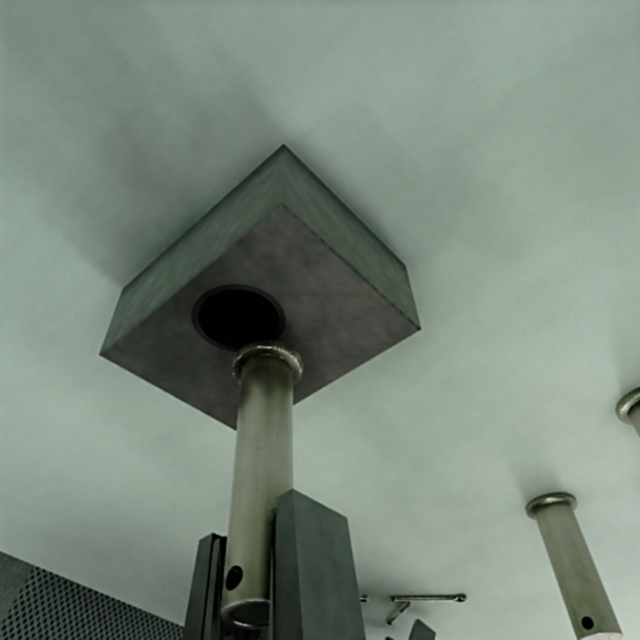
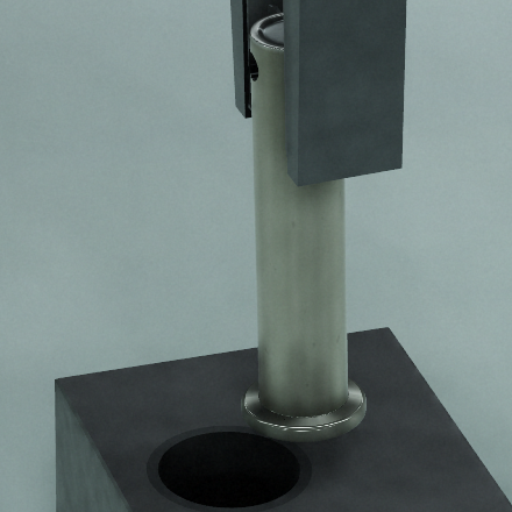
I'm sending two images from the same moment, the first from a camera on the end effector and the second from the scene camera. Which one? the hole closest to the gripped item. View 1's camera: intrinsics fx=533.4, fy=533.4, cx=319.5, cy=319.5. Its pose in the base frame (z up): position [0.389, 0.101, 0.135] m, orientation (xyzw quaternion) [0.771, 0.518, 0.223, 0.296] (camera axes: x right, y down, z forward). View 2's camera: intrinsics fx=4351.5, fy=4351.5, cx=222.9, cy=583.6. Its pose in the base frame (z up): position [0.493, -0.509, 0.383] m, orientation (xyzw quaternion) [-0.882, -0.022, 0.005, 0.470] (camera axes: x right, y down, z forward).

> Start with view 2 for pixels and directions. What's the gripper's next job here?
Swing the gripped item's tail end 2.3 deg to the right, pivoting on its leading end. Shift the gripped item 11 mm to the left and 3 mm toward the viewer. Then guide it straight in.
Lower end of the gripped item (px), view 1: [267, 364]
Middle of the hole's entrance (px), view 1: [238, 320]
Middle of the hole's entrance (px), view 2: [229, 469]
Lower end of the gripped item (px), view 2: [303, 412]
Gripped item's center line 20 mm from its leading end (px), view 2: [301, 296]
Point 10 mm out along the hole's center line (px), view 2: [230, 413]
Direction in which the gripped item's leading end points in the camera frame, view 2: [0.03, 0.85, 0.53]
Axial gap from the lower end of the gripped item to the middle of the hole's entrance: 8 mm
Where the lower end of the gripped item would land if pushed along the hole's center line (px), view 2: [302, 458]
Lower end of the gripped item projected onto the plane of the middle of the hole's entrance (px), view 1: [268, 342]
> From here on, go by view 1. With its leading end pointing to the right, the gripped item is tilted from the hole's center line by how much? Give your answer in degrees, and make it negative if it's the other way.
-0.3
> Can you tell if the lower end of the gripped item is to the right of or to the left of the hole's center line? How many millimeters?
Right, 9 mm
